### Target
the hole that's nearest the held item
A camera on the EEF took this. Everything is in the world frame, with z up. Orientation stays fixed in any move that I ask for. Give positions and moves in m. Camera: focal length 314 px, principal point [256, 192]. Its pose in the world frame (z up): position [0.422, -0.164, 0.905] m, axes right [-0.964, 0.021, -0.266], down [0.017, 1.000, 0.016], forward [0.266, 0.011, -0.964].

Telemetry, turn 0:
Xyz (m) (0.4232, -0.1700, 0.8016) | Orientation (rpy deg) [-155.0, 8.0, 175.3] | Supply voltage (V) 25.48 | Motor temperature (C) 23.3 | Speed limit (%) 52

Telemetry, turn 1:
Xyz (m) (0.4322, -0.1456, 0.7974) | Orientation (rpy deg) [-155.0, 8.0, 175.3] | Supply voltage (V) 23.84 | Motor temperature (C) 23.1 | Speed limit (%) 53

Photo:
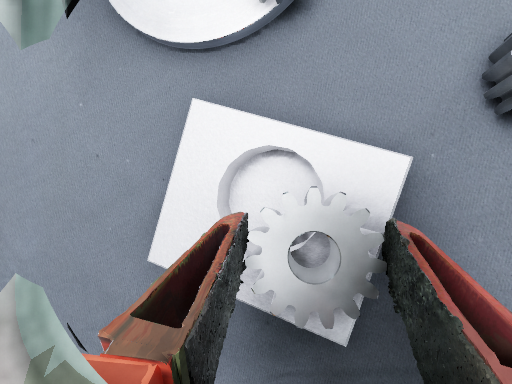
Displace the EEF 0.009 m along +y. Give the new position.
(0.4322, -0.1366, 0.7974)
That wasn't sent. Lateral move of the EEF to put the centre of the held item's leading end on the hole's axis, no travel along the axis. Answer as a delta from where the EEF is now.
(0.0171, -0.0175, 0.0000)
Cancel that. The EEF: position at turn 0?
(0.4232, -0.1700, 0.8016)
